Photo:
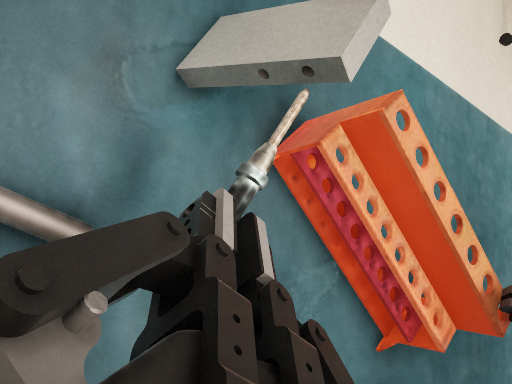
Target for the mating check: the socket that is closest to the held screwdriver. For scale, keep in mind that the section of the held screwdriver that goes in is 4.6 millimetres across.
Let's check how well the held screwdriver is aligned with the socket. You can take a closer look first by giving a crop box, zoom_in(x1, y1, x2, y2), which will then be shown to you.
zoom_in(260, 40, 360, 140)
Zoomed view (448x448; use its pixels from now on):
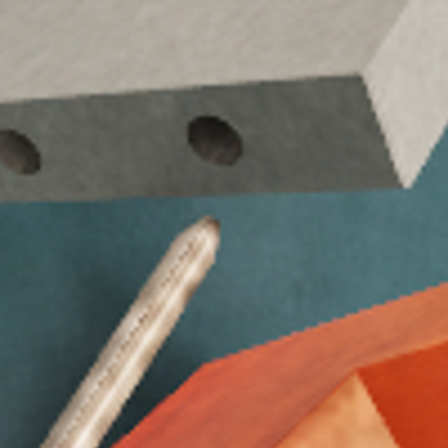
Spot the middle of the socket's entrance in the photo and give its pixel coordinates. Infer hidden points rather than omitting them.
[214, 141]
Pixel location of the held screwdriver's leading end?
[211, 223]
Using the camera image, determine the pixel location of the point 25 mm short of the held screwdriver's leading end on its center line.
[93, 408]
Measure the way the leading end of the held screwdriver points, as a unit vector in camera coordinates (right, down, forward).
[0.51, -0.81, 0.30]
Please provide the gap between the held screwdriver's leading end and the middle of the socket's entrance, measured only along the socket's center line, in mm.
9.4 mm
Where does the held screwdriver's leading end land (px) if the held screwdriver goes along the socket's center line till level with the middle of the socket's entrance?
[250, 163]
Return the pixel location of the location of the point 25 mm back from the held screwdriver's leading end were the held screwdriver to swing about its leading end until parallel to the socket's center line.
[101, 394]
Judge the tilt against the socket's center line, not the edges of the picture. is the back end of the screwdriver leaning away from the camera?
yes
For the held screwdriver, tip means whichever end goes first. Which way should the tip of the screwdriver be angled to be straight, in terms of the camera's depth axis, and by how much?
Away from the camera, 7°
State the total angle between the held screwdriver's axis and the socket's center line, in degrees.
7°
